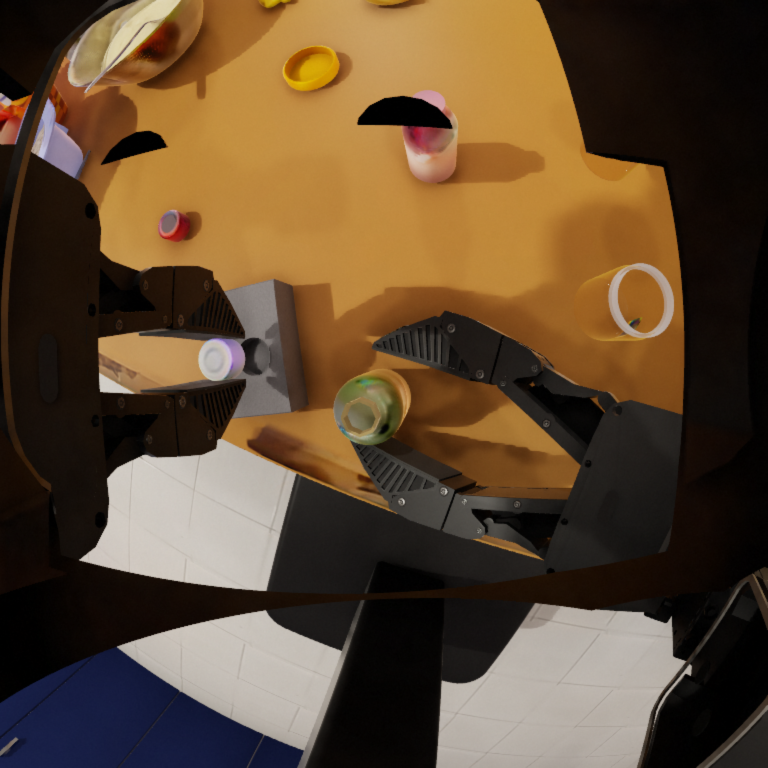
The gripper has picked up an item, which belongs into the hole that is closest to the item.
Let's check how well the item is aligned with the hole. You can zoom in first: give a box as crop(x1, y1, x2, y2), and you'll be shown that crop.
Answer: crop(190, 310, 290, 410)
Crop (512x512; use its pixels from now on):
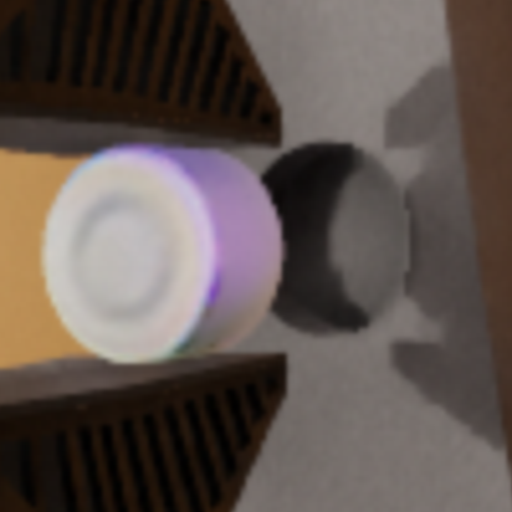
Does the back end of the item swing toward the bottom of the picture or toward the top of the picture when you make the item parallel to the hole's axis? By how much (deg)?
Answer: 0.8° down
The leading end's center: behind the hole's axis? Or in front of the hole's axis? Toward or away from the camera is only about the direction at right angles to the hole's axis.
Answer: behind
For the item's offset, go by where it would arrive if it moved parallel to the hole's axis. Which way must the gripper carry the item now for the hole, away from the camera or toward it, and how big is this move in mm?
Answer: Toward the camera, 2.9 mm.
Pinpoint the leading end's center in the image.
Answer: (198, 250)
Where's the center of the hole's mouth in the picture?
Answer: (324, 239)
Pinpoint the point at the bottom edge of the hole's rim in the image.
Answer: (332, 337)
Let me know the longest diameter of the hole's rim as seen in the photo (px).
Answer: 196
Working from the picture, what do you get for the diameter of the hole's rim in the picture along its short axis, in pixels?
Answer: 168
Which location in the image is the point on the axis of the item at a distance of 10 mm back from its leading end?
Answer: (151, 253)
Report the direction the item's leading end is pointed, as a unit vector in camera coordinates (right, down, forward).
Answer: [0.13, -0.09, 0.99]
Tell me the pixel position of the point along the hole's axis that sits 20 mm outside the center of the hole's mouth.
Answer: (242, 246)
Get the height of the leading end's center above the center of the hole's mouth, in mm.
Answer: 25.1
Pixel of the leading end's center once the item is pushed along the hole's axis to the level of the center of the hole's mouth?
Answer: (304, 241)
